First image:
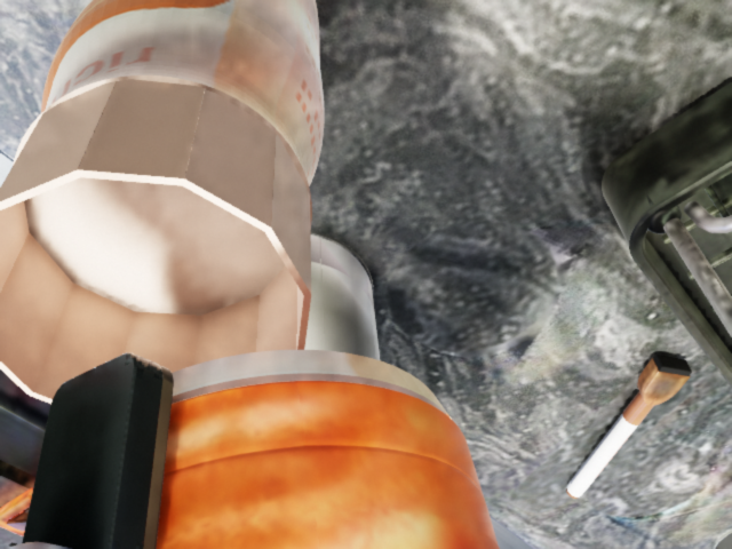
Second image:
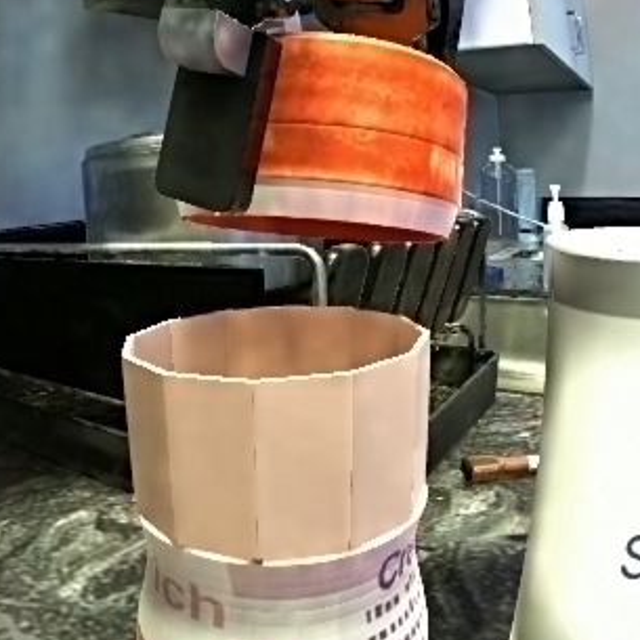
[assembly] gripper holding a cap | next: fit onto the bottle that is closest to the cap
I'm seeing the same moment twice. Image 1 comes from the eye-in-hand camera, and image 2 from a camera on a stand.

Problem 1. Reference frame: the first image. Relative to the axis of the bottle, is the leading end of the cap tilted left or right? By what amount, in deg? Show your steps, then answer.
Leading end at [270, 455]
10 mm back along its center line: [274, 506]
If it were straight, that would be at [268, 502]
The difference has a component of 7.5 px right
At about 5.69 px/mm, that's 7.5 / 5.69 = 1.3 mm
Its back end leans asin(1.3 / 10) = 7° that way, so its leading end points left
Final answer: Left, 7 deg

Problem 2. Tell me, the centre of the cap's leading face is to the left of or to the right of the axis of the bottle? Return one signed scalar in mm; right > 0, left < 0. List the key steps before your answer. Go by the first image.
Leading end at [270, 455], bottle at [139, 318]
Gap along the axis ≈ 19.5 mm
Pushed straight on, it lands at [273, 378]
Its miss has a component of 140.1 px right
Scale that way ≈ 5.18 px/mm
Offset = 140.1 / 5.18 = 27.0 mm
Final answer: 27.0

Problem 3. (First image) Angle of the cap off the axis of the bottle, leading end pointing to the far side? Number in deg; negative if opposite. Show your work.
Leading end at [270, 455]
10 mm back along its center line: [274, 506]
If it were straight, that would be at [268, 502]
The difference has a component of 4.8 px to the far side
At about 3.42 px/mm, that's 4.8 / 3.42 = 1.4 mm
Its back end leans asin(1.4 / 10) = 8° that way, so its leading end points to the near side
Final answer: -8

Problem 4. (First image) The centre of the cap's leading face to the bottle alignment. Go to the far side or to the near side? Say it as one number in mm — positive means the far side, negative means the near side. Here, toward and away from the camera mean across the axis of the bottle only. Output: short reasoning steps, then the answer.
The first image: leading end at [270, 455], bottle at [139, 318]
The second image: leading end at [314, 229], bottle at [275, 335]
Let g be the gap along the axis, d the offset away from the first image's camera, and s the offset to the right in the first image
s ≈ 27.1 mm
In the first image it looks 19.7 mm out along the axis: 0.69 g + 0.72 d - 0.1 s = 19.7
In the second image it looks 25.4 mm out along the axis: 0.97 g + 0.01 d + 0.23 s = 25.4
Solving: g = 19.6 mm, d = 12.3 mm
Final answer: -12.3

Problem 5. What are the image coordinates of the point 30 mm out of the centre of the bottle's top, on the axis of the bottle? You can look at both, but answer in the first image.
[108, 446]

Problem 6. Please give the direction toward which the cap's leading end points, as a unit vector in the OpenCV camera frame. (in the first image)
[-0.16, -0.74, 0.65]

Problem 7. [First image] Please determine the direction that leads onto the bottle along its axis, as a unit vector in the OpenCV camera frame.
[-0.07, -0.63, 0.77]

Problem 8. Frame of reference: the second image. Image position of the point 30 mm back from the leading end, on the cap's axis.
[321, 111]

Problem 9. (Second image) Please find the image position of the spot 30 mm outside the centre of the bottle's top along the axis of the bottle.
[268, 191]

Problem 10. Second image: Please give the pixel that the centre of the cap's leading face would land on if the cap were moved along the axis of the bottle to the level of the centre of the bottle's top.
[317, 307]

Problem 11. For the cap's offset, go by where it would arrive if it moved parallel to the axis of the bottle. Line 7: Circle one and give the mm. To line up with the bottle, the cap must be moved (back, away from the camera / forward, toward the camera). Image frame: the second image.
Forward, toward the camera, 28.1 mm
